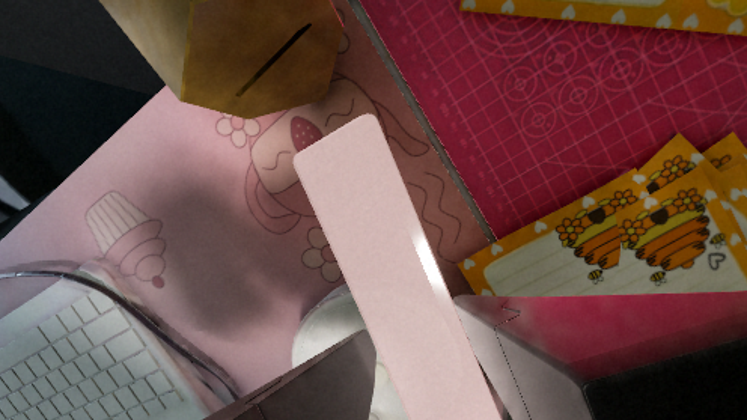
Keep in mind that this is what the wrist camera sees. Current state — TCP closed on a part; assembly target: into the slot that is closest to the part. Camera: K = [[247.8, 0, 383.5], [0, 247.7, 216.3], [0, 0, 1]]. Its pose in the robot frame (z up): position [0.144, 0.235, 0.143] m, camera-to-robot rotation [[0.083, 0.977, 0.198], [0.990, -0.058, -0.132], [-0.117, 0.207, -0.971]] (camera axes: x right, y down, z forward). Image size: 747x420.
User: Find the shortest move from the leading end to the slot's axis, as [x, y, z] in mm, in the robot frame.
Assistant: [0.7, -1.2, -5.4]
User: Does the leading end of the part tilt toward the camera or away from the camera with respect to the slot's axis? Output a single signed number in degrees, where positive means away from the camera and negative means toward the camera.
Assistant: 1
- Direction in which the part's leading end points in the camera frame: [-0.39, -0.92, -0.09]
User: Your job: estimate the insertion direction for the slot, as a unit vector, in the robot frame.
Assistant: [-0.85, -0.53, 0.00]
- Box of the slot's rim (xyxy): [236, 25, 311, 95]
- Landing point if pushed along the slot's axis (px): x=265, y=51
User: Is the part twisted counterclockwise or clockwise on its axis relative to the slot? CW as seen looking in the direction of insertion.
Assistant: Counterclockwise
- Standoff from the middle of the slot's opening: 32.5 mm
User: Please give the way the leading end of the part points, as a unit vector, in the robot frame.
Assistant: [-0.95, -0.32, -0.06]
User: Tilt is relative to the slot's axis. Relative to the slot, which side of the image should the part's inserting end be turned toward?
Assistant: Left
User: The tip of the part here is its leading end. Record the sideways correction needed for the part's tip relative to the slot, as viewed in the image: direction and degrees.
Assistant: Left, 14°
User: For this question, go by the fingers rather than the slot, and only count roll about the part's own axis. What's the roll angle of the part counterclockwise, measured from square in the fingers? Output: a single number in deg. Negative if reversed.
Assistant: 16
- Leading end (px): x=328, y=135
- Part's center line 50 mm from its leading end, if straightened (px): x=416, y=254
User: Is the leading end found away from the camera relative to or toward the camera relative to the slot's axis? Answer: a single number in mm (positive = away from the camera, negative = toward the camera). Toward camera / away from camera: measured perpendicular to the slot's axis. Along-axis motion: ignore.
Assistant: -5.6
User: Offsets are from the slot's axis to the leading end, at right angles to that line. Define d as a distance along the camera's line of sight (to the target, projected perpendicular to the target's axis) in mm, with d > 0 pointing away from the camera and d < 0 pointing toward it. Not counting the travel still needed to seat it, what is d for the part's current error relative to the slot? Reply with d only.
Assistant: -5.6
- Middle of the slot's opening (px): x=272, y=61
